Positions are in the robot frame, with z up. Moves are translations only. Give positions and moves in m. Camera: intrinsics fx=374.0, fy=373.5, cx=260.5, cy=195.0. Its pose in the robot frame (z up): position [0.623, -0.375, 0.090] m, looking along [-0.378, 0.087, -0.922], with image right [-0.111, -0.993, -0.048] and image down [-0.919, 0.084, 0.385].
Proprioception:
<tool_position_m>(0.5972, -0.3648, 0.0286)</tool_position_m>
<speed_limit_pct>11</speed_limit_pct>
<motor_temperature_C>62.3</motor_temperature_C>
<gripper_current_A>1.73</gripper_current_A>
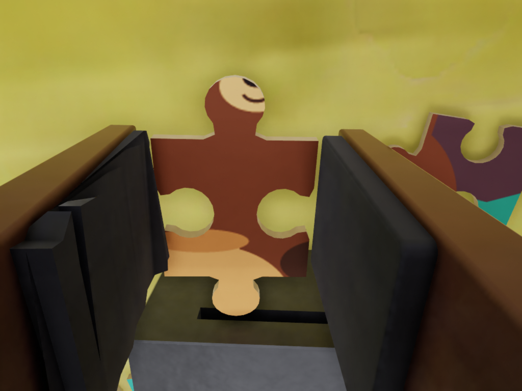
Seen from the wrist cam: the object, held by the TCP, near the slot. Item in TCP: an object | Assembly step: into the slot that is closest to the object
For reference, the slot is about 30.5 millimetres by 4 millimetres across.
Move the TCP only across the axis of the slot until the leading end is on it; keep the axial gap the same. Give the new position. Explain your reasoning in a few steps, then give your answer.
Now at (0.5972, -0.3648, 0.0286)
Move by (-0.0007, -0.0062, -0.0023)
x: 0.5972 - 0.0007 = 0.5965
y: -0.3648 - 0.0062 = -0.3710
z: 0.0286 - 0.0023 = 0.0263
So: (0.5965, -0.3710, 0.0263)
